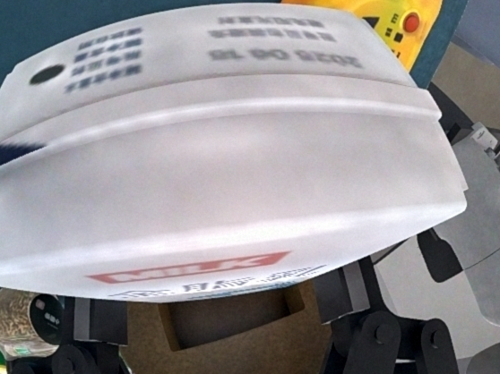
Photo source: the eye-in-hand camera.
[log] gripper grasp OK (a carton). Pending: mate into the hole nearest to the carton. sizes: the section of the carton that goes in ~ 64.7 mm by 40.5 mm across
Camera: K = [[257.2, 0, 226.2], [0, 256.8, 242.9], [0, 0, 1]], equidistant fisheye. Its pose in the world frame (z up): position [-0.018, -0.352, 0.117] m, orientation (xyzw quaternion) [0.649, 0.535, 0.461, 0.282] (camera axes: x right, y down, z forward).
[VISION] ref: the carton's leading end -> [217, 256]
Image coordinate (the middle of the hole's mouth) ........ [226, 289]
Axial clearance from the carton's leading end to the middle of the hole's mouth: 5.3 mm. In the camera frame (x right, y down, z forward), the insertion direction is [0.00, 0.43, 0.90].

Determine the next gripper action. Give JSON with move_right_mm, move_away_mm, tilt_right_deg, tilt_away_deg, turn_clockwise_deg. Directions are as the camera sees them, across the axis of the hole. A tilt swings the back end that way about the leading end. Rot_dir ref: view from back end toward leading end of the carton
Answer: {"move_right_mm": 3.2, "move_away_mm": -15.7, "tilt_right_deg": 2, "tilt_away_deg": 12, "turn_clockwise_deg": -11}
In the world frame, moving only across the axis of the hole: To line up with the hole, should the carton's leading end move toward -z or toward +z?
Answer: +z
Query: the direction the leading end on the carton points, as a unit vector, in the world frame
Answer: [0.98, 0.08, -0.20]
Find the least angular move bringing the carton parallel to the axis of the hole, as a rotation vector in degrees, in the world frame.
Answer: [0, -11, -5]
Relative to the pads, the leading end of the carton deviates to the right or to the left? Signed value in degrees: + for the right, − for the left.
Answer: 0
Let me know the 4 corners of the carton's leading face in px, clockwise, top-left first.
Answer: [154, 225], [274, 211], [286, 288], [159, 303]
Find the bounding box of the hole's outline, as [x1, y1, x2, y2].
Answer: [149, 231, 307, 353]
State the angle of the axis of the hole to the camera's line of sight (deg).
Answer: 15 degrees
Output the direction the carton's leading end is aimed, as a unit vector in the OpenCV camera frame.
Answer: [0.02, 0.23, 0.97]
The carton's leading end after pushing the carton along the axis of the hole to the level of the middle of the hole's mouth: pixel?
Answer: [218, 260]
